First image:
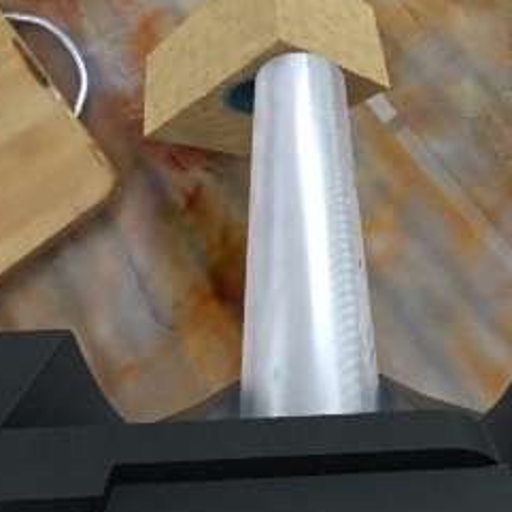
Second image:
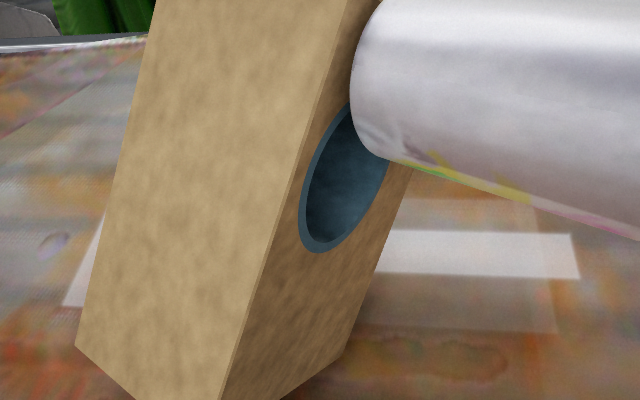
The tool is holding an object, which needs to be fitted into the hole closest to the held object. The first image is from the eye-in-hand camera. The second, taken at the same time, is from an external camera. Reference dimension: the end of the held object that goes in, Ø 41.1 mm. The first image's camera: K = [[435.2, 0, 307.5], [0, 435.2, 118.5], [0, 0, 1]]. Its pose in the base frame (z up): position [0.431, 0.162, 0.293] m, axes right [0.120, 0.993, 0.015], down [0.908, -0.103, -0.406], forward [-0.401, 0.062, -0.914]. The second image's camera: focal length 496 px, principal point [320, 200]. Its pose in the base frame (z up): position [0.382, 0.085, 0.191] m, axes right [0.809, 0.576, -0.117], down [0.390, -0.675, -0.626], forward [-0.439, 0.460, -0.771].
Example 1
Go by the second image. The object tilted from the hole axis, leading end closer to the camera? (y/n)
no

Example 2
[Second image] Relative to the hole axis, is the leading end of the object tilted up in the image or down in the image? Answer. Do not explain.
down

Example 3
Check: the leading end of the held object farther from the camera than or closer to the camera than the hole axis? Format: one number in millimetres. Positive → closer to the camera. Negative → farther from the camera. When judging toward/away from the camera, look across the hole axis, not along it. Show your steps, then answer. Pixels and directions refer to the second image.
The second image: leading end at [402, 75], hole at [352, 172]
The first image: leading end at [299, 82], hole at [269, 97]
Let g be the gap along the axis, d the offset away from the second image's camera, and s the offset downward in the second image
s ≈ -27.6 mm
In the second image it looks 1.6 mm out along the axis: 0.91 g + 0.4 d + 0.05 s = 1.6
In the first image it looks 14.7 mm across the axis (right is positive): 0.69 d - 0.73 s = 14.7
Solving: g = 6.7 mm, d = -7.9 mm
=> +7.9

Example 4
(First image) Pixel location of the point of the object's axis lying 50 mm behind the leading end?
[303, 178]

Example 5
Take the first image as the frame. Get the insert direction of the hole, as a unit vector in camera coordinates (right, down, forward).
[-0.12, -0.91, 0.40]

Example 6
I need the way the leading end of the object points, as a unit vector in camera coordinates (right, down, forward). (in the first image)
[-0.04, -0.81, 0.58]

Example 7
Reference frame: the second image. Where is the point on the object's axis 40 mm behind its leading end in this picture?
[573, 106]

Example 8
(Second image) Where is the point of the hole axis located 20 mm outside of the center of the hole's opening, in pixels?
[418, 201]

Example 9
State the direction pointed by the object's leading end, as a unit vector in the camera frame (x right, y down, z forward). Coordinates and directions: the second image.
[-0.72, -0.31, 0.63]

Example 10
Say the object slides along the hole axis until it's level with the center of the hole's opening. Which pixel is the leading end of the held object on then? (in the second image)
[379, 67]

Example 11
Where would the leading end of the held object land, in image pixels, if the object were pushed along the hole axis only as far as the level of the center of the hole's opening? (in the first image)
[298, 70]

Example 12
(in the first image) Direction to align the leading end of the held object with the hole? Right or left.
left

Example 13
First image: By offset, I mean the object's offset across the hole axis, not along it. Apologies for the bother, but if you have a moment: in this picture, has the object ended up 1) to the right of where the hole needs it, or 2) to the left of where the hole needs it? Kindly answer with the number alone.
1

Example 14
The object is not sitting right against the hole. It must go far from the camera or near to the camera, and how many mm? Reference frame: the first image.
Far from the camera, by 23.9 mm.

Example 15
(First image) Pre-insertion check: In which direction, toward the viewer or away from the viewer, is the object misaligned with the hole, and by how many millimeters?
Toward the viewer, 23.9 mm

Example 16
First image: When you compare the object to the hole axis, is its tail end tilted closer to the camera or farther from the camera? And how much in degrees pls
closer, 12°

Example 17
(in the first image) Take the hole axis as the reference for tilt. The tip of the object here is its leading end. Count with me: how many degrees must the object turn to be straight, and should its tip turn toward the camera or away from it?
12 degrees, toward the camera.
